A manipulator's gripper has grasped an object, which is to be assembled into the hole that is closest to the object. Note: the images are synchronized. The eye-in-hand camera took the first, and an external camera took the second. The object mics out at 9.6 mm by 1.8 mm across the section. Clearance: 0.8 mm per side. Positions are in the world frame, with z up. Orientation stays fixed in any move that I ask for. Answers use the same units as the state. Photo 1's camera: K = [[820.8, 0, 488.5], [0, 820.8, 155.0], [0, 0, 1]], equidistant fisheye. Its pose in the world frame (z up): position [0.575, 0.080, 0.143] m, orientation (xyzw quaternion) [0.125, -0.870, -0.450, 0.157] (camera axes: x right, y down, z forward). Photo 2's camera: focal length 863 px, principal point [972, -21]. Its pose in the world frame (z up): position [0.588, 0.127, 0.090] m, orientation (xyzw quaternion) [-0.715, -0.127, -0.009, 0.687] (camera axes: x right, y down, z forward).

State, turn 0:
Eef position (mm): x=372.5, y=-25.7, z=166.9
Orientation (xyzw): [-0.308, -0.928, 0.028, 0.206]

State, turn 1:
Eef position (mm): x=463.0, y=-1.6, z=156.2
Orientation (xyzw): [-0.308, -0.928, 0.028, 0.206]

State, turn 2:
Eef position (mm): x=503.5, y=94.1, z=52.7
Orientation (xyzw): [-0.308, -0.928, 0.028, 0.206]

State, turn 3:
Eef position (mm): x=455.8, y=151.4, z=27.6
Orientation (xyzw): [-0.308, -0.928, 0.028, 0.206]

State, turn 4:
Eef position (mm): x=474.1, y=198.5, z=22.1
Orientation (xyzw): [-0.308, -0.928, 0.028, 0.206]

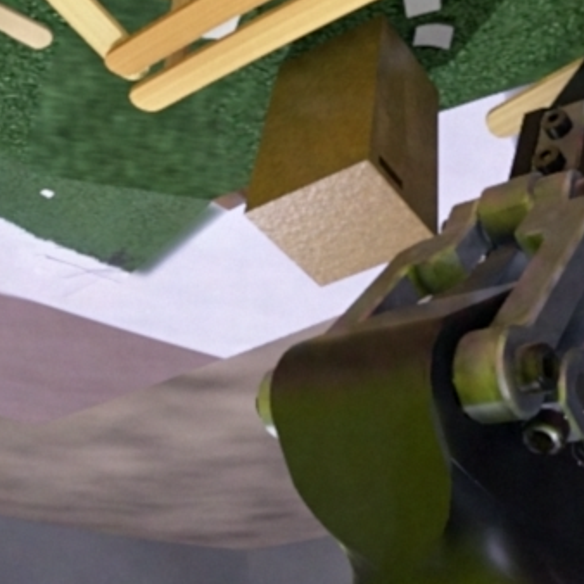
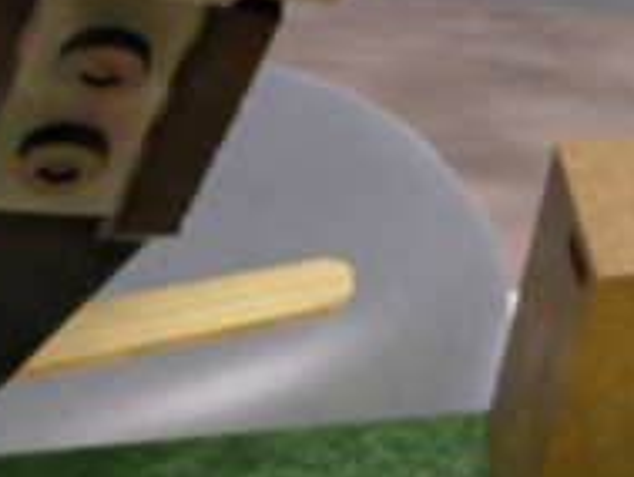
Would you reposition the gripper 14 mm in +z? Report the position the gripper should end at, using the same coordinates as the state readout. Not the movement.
x=474.1, y=198.5, z=36.1
